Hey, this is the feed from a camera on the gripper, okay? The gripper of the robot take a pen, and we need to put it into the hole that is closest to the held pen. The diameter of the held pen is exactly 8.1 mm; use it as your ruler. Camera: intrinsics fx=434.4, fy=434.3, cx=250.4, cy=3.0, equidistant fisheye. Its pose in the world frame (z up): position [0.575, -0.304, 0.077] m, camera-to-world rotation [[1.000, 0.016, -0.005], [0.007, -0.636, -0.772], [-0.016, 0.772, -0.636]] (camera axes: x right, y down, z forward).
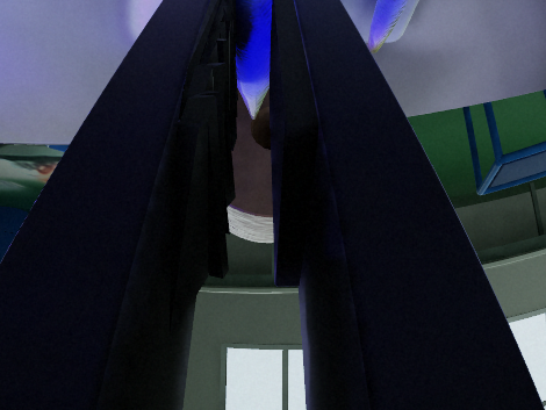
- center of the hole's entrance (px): [275, 127]
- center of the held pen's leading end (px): [253, 117]
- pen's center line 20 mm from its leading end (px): [253, 80]
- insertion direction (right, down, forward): [-0.01, 0.64, 0.77]
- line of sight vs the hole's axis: 23°
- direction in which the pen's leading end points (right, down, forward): [0.01, 0.65, 0.76]
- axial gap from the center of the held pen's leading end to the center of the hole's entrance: 0.0010 m
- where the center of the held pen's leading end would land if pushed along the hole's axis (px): [253, 119]
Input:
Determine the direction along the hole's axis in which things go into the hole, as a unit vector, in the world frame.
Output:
[0.00, -1.00, 0.00]
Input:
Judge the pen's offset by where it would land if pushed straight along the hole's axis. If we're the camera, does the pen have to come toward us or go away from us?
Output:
toward us
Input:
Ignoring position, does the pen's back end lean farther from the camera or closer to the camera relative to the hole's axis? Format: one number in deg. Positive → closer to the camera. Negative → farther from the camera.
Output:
-1
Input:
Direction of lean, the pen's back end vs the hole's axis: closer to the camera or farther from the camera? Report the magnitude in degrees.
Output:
1° farther
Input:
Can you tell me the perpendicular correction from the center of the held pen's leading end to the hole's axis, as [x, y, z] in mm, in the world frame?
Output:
[5.9, 0.0, 2.5]
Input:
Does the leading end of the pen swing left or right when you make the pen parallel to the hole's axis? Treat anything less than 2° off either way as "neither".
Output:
neither
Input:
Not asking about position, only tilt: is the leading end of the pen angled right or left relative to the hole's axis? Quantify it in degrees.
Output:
1° right
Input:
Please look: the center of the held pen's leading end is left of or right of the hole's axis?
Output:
left
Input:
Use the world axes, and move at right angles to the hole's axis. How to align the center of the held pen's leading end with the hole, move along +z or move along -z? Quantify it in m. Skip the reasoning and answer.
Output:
0.0025 m +z
